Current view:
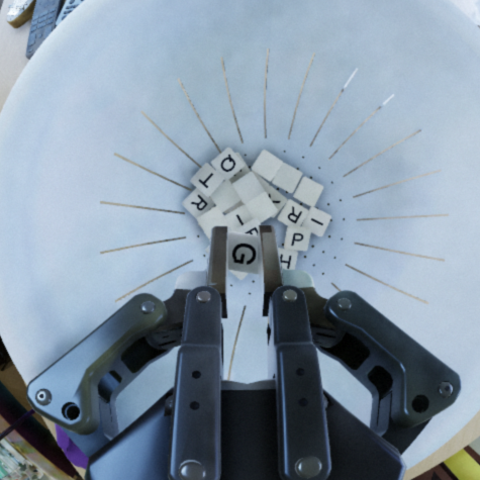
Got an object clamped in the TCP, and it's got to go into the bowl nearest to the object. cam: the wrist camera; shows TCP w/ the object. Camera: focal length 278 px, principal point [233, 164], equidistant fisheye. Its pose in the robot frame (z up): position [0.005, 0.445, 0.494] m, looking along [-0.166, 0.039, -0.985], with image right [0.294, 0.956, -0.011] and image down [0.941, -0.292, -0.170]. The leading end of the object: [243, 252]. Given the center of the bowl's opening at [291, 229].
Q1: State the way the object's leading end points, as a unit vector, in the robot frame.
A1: [-0.03, 0.01, -1.00]

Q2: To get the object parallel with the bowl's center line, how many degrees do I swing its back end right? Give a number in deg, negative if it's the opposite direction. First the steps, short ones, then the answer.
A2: Leading end at [243, 252]
10 mm back along its center line: [244, 255]
If it were straight, that would be at [244, 255]
The difference has a component of 0.0 px left
At about 2.14 px/mm, that's 0.0 / 2.14 = 0.0 mm
Its back end leans asin(0.0 / 10) = 0° that way
Final answer: 0

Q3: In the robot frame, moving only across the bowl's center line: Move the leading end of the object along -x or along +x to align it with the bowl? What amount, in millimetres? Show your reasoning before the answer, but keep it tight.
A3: Move right ≈ 24.5 mm, along [0.29, 0.96, 0.00]
Move toward the bottom of the picture ≈ -11.3 mm, along [0.96, -0.29, 0.00]
x: 24.5 × 0.29 + -11.3 × 0.96 = -3.7 mm
Final answer: 3.7 mm -x

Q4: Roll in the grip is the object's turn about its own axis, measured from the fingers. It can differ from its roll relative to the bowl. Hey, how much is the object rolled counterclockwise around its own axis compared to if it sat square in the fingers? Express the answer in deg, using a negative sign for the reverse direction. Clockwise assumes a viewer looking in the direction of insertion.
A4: -11

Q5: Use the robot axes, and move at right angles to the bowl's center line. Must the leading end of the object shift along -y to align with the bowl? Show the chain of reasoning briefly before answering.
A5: Move right ≈ 24.5 mm, along [0.29, 0.96, 0.00]
Move toward the bottom of the picture ≈ -11.3 mm, along [0.96, -0.29, 0.00]
y: 24.5 × 0.96 + -11.3 × -0.29 = 26.8 mm
Final answer: No

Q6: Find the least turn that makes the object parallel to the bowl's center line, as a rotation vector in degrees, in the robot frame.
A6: [-1, -2, 0]

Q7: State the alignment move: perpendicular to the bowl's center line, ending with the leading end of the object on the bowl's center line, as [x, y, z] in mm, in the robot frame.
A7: [-3.6, 26.8, 0.0]

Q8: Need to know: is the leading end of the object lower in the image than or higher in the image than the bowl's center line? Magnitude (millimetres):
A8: 11.3 mm lower

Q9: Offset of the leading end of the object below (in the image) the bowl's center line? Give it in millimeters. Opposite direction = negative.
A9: 11.3

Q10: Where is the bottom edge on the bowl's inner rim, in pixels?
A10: [284, 401]

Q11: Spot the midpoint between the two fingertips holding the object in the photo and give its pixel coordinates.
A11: [243, 240]

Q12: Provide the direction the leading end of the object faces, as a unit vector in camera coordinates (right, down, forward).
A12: [0.01, 0.13, 0.99]

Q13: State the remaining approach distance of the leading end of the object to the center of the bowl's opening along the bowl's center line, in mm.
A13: Unclear when looking along the axis: roughly 0 to 11 mm. A look from the side would settle it.

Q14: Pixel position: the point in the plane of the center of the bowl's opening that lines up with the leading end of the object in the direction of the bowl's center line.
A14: [243, 251]
